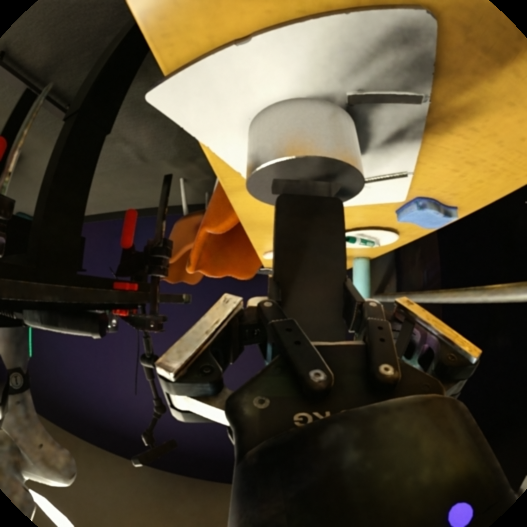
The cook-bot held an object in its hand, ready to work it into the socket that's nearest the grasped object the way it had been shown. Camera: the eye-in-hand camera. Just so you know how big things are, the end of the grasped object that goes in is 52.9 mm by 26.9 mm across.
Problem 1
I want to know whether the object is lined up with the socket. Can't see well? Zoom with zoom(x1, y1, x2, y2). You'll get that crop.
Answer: zoom(160, 130, 410, 380)
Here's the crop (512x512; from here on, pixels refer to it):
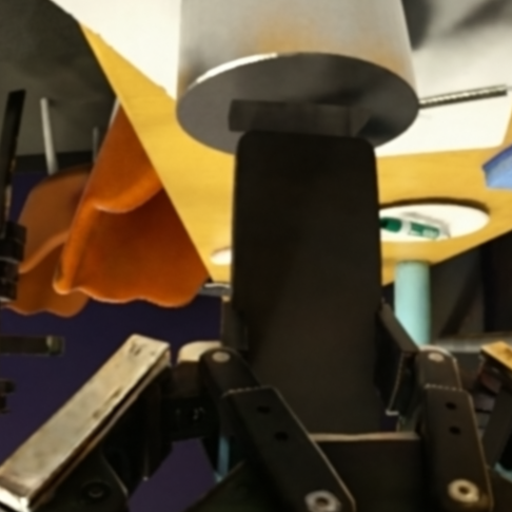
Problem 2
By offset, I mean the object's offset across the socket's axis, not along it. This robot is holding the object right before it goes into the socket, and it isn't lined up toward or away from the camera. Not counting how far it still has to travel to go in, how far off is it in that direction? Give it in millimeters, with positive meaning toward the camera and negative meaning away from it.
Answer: -1.9 mm
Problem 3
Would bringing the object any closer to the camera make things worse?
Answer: No
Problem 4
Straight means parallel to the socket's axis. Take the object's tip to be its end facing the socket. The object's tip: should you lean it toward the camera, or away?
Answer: toward
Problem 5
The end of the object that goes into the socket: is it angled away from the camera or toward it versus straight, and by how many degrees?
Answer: Away from the camera, 2.2°
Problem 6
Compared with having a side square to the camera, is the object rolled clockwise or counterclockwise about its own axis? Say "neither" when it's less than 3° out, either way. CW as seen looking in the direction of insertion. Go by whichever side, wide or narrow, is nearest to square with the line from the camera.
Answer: Clockwise
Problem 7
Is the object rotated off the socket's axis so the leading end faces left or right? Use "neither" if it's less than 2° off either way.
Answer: neither
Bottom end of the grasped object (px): [302, 146]
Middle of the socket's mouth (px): [298, 120]
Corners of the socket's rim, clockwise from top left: [230, 99], [376, 109], [354, 138], [225, 131]
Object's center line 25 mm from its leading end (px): [303, 208]
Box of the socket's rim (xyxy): [225, 99, 376, 138]
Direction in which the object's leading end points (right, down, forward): [0.04, -0.98, 0.17]
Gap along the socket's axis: 10.6 mm
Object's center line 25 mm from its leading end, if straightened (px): [304, 208]
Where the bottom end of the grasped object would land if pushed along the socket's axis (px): [300, 121]
